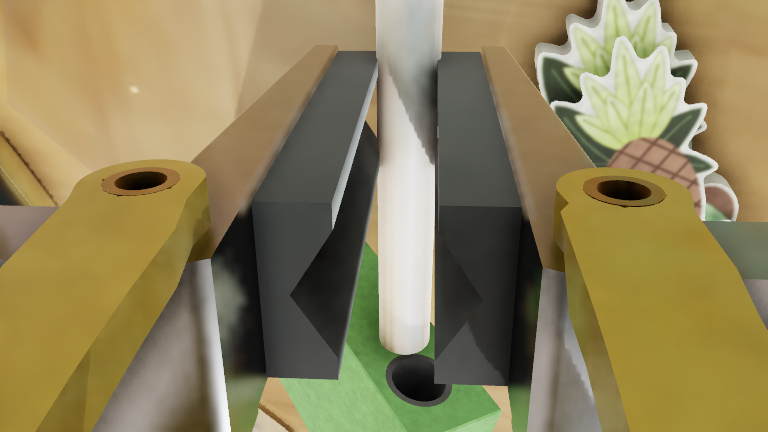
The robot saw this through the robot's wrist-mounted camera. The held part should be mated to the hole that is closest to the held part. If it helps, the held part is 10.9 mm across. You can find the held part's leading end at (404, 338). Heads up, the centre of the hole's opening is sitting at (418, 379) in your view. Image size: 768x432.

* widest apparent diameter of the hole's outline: 56 px
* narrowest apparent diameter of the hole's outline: 41 px
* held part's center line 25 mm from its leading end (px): (405, 247)
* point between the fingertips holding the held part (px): (408, 109)
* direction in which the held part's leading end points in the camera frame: [0.00, 0.83, 0.56]
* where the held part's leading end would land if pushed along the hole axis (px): (402, 343)
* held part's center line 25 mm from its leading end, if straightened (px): (431, 251)
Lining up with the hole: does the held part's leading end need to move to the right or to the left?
right
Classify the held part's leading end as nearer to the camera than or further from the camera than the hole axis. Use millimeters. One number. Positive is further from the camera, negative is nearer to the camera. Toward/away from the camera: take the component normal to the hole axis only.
8
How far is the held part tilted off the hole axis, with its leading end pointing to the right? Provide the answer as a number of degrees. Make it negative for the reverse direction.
12
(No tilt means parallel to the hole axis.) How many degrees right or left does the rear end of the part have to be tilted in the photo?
12° right.
